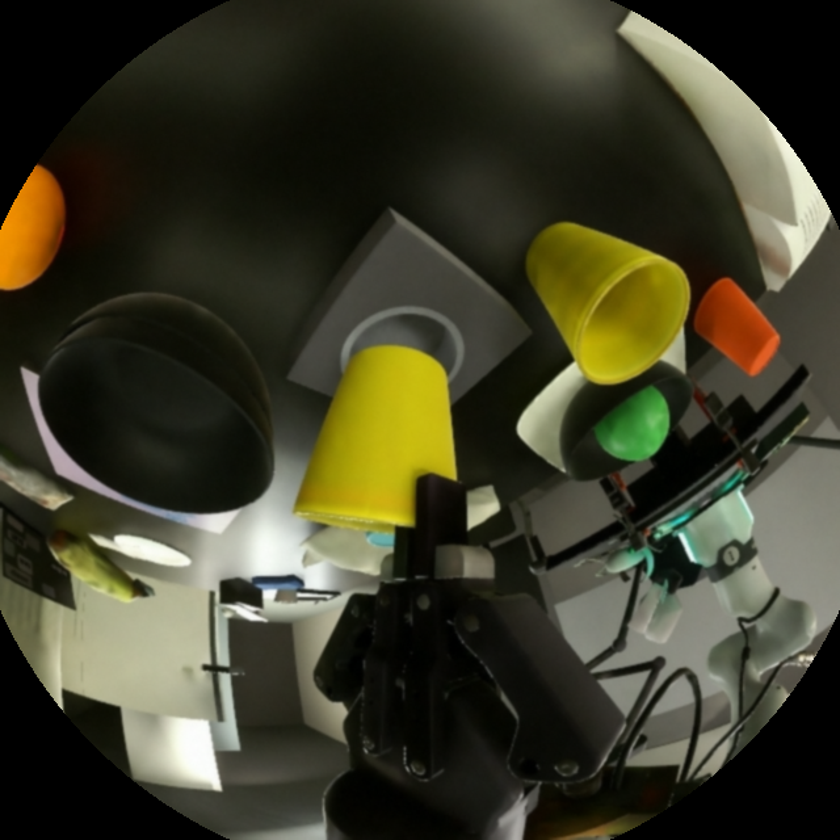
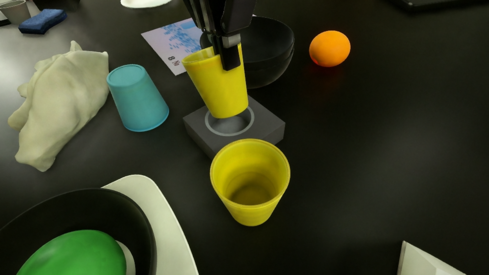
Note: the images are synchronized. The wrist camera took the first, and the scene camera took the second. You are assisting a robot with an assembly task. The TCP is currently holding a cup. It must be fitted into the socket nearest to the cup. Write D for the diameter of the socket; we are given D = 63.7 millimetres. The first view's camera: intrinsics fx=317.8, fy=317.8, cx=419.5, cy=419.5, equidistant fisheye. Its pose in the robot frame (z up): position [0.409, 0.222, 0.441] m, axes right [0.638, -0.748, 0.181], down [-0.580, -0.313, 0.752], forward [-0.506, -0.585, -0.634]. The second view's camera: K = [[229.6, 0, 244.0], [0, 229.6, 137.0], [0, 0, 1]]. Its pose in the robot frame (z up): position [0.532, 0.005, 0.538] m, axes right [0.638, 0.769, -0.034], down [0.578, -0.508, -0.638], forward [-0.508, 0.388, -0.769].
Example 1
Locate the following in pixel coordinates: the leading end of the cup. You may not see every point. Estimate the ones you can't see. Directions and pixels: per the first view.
[396, 373]

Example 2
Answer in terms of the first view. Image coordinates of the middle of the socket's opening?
[403, 361]

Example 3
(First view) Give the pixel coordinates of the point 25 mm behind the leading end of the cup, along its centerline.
[390, 415]

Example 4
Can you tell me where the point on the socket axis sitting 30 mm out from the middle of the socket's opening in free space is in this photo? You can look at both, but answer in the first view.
[412, 397]

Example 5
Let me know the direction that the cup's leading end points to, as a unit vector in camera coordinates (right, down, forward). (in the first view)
[0.09, -0.91, 0.40]

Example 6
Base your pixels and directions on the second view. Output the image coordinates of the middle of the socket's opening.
[229, 117]

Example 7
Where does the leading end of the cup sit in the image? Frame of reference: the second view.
[230, 109]

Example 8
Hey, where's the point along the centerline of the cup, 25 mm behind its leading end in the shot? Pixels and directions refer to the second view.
[224, 93]

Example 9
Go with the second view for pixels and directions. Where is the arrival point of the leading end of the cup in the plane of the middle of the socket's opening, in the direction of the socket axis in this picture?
[230, 114]

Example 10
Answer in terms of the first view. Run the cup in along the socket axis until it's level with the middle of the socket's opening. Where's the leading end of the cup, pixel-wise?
[394, 361]

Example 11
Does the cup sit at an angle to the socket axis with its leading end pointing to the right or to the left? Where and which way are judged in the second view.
right

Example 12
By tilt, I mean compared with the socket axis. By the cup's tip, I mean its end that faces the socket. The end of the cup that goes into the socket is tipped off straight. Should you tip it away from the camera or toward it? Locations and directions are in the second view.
away

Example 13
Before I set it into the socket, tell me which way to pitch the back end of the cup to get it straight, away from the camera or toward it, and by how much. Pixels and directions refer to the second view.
Toward the camera by 20°

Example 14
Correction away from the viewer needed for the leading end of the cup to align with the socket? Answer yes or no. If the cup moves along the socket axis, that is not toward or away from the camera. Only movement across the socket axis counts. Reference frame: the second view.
no

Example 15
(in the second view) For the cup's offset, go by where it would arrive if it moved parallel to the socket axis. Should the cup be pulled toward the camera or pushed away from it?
pulled

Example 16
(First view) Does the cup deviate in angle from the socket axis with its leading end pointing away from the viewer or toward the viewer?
toward

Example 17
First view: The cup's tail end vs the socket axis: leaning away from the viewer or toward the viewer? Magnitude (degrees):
15 degrees away
